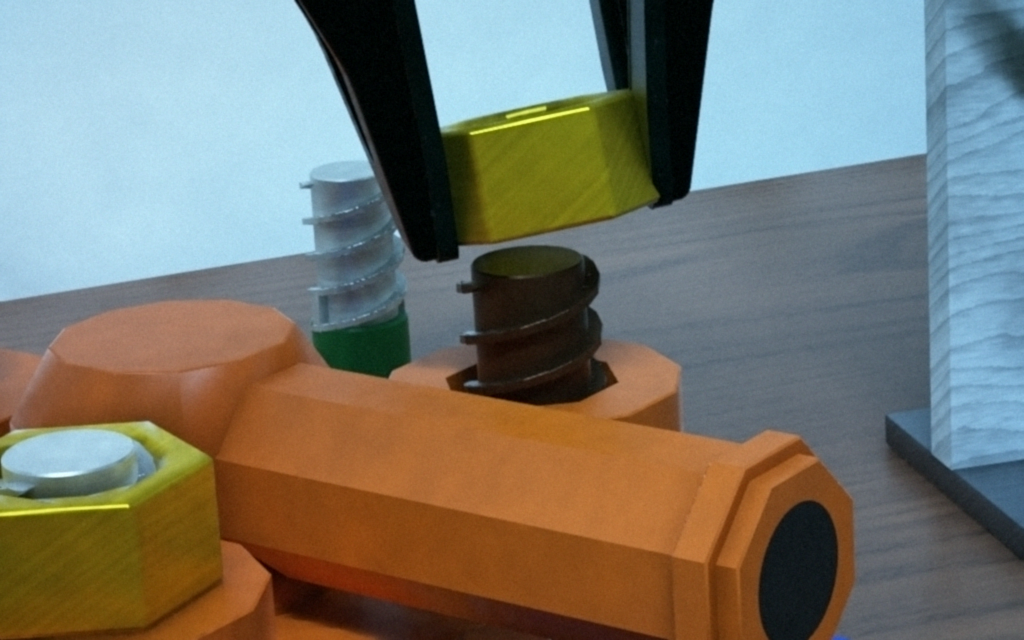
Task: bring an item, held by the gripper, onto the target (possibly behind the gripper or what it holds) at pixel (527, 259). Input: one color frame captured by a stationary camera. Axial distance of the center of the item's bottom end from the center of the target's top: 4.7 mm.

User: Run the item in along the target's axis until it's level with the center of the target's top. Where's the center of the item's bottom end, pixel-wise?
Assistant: (552, 255)
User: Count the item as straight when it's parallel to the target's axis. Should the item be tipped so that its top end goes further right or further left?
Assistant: right
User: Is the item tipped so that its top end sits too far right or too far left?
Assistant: left
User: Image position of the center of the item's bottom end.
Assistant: (550, 223)
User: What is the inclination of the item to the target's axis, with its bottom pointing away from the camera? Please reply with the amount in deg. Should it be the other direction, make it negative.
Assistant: -10
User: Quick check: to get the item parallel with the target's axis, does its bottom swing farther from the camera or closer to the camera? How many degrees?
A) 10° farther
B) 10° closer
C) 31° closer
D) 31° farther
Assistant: A
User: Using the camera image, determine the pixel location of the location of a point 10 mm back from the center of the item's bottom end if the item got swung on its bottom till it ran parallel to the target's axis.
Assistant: (546, 154)
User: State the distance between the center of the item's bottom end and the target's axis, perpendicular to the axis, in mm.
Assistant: 3.9
